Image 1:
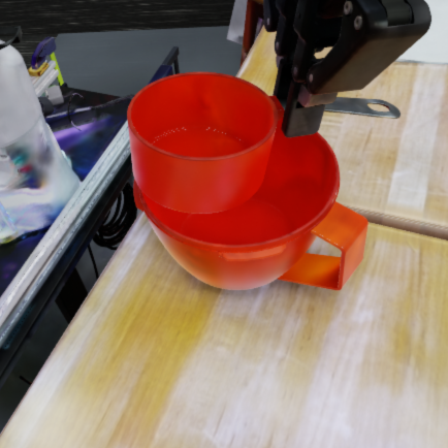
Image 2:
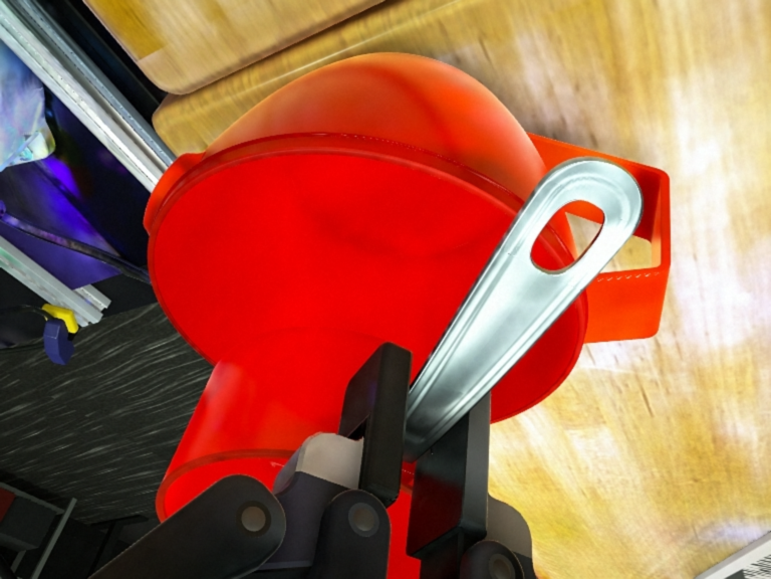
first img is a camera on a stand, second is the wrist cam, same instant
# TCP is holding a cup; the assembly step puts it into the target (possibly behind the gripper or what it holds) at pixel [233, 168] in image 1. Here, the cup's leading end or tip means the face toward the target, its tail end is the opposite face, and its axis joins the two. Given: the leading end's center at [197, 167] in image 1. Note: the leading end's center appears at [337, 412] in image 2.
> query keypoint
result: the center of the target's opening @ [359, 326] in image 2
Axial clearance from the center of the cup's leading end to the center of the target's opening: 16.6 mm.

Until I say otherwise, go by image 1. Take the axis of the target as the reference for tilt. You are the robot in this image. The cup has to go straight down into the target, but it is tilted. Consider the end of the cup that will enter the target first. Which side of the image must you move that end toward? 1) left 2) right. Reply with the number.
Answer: 2
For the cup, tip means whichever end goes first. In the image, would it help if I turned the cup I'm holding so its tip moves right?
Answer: Yes
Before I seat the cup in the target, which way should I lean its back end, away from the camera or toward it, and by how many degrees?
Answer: Toward the camera, by 2 degrees.
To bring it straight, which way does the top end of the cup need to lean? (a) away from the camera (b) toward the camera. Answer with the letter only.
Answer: b
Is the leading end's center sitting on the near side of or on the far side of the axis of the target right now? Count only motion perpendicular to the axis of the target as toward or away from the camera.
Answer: Near side
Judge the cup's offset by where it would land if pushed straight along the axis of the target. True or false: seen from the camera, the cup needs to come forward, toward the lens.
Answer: False
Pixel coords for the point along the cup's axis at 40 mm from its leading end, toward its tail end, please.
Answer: [201, 117]
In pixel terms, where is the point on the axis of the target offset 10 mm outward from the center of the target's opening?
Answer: [233, 158]
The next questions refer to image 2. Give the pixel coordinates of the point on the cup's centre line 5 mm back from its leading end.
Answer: [335, 425]
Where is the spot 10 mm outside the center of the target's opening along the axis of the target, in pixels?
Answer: [352, 352]
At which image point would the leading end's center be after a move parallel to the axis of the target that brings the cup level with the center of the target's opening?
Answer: [348, 371]
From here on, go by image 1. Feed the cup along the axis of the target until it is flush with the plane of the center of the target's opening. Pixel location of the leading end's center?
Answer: [199, 185]
